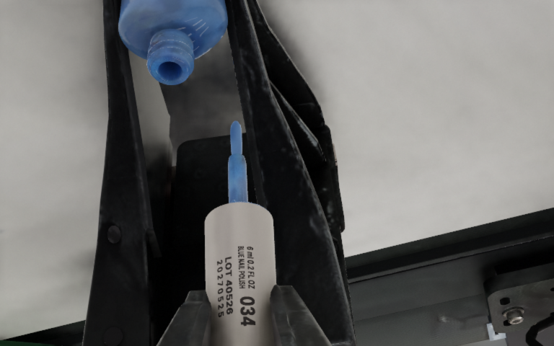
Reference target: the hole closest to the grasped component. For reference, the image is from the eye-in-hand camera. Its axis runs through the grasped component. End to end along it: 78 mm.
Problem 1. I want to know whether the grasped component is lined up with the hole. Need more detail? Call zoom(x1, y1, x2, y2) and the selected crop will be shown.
zoom(100, 0, 320, 220)
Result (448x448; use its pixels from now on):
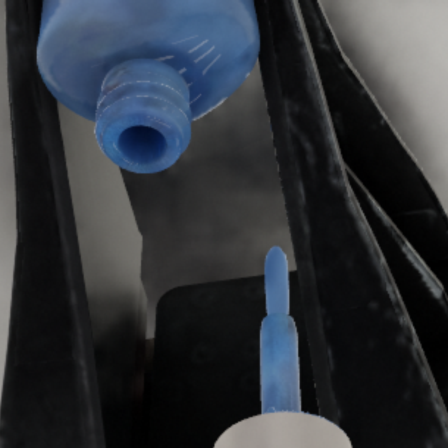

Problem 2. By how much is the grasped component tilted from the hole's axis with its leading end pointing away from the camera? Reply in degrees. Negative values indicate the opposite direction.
1

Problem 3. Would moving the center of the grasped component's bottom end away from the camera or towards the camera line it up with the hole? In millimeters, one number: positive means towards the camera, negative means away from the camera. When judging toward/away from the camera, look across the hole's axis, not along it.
11
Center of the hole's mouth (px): [142, 144]
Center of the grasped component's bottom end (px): [275, 249]
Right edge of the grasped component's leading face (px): [285, 249]
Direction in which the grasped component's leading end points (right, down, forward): [-0.07, -0.76, 0.64]
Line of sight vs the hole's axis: 42 degrees

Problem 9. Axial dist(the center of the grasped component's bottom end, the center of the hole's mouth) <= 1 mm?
No
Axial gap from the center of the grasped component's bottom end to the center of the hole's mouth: 8 mm
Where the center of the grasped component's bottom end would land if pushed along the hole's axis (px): [273, 206]
